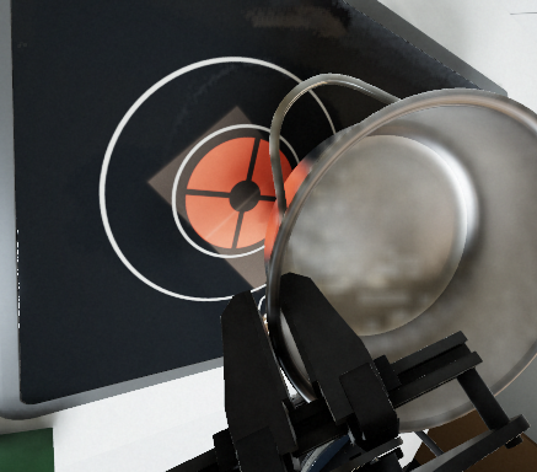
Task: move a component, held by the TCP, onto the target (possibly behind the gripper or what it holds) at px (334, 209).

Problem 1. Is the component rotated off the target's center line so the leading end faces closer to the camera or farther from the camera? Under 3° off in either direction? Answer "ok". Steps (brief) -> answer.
If it were straight, the component would be seen about 56° from end-on
It's seen about 31° from end-on
Its rear end leans 56 - 31 = 25° closer to the camera, so its leading end points farther from the camera
Answer: Farther
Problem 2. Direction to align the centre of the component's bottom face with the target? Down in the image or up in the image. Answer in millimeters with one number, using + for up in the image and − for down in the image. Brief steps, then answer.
Leading end at (377, 241), target at (334, 209)
Gap along the axis ≈ 34.3 mm
Pushed straight on, it lands at (332, 214)
Its miss has a component of 5.1 px down in the image
Scale that way ≈ 1.83 px/mm
Offset = 5.1 / 1.83 = 2.8 mm
Answer: 2.8
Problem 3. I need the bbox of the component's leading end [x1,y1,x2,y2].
[276, 136, 463, 332]
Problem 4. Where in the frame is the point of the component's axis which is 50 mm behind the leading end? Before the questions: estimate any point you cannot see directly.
(443, 282)
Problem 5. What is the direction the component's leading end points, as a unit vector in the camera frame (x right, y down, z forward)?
[-0.28, -0.26, 0.93]
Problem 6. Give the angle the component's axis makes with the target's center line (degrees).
24°
